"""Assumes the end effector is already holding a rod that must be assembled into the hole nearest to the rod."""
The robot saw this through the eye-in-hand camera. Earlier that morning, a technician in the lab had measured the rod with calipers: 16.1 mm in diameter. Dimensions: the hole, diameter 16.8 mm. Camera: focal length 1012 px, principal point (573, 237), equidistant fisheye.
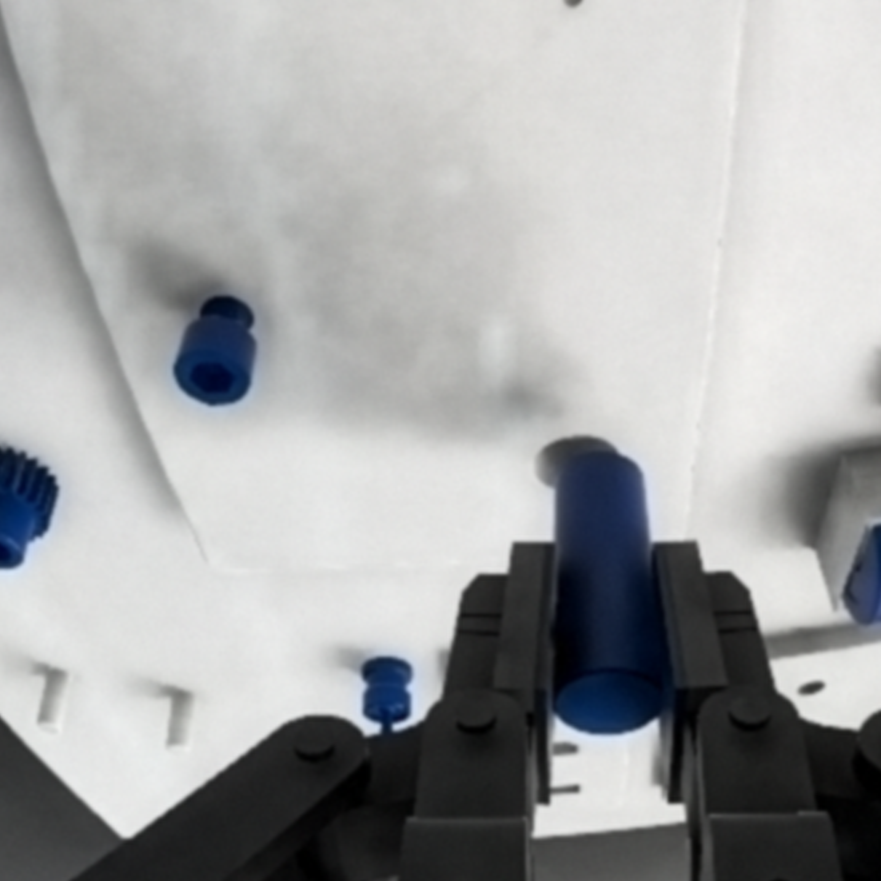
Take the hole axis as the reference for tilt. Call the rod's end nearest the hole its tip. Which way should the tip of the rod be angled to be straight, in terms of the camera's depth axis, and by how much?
Toward the camera, 12°
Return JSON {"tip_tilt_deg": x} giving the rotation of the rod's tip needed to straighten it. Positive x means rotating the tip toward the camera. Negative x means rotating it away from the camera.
{"tip_tilt_deg": 12}
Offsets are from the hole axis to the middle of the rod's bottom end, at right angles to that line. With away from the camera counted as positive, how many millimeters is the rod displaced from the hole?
-10.3 mm
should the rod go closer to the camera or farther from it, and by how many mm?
farther from the camera, 10.3 mm
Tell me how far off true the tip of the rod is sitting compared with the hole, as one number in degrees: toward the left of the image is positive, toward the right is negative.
-4°
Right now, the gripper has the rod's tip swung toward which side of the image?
Right
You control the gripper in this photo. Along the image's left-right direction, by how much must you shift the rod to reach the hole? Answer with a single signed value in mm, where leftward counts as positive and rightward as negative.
+3.8 mm
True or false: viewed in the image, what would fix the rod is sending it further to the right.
False
